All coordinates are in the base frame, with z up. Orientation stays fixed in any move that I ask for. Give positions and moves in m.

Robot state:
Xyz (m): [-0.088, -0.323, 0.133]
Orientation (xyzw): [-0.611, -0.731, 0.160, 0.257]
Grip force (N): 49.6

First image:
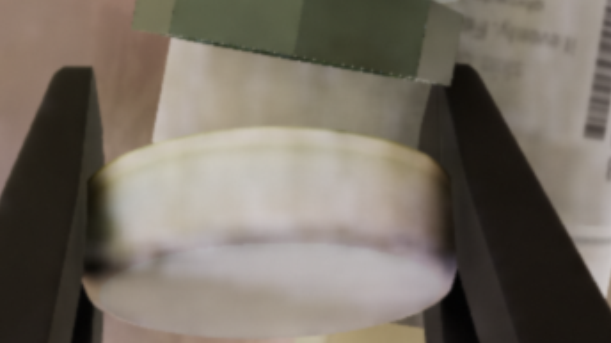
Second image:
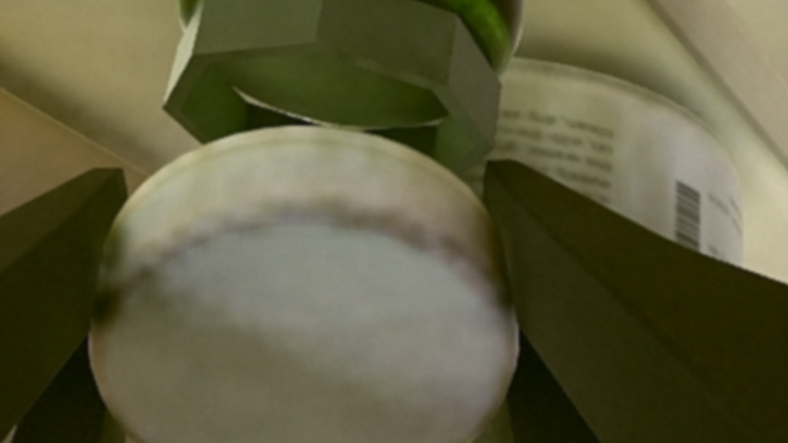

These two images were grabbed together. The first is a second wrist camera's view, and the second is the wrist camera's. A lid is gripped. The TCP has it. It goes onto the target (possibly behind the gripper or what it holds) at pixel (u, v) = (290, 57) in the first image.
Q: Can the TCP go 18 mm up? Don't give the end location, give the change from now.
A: [0.000, 0.000, 0.018]
